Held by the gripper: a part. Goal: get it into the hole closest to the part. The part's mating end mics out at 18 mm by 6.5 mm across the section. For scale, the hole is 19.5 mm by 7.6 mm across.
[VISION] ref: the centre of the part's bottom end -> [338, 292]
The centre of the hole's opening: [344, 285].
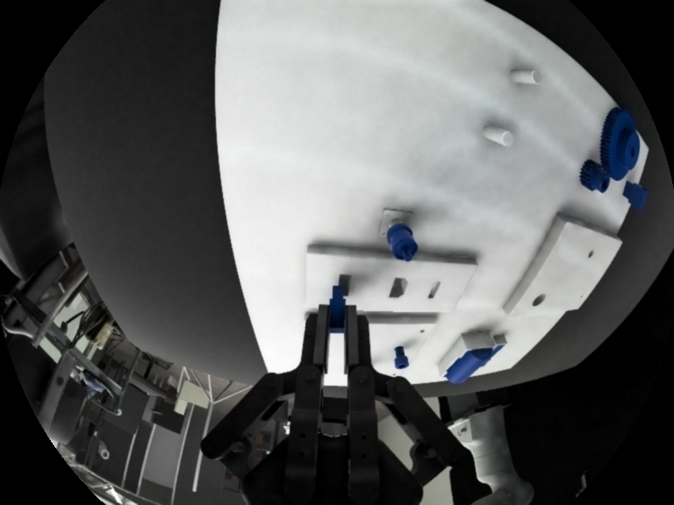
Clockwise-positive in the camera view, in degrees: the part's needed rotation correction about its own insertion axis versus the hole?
5°
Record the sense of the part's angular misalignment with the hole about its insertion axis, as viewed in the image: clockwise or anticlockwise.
anticlockwise
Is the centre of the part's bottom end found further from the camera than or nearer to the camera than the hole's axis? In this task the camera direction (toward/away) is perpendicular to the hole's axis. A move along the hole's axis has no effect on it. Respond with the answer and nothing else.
Further
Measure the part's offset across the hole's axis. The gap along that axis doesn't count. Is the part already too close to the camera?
No
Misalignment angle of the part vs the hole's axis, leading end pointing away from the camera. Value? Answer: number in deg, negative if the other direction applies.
-15
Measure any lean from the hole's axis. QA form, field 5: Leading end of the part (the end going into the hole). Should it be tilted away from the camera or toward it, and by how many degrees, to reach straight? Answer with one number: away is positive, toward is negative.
15°
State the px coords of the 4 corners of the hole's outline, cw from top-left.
[339, 274], [351, 275], [348, 296], [337, 295]
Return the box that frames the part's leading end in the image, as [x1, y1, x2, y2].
[332, 285, 343, 299]
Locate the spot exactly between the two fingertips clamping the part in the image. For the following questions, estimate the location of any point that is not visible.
[337, 322]
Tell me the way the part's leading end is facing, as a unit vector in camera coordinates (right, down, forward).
[0.03, -0.78, 0.62]
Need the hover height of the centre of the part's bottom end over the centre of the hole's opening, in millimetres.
3.9
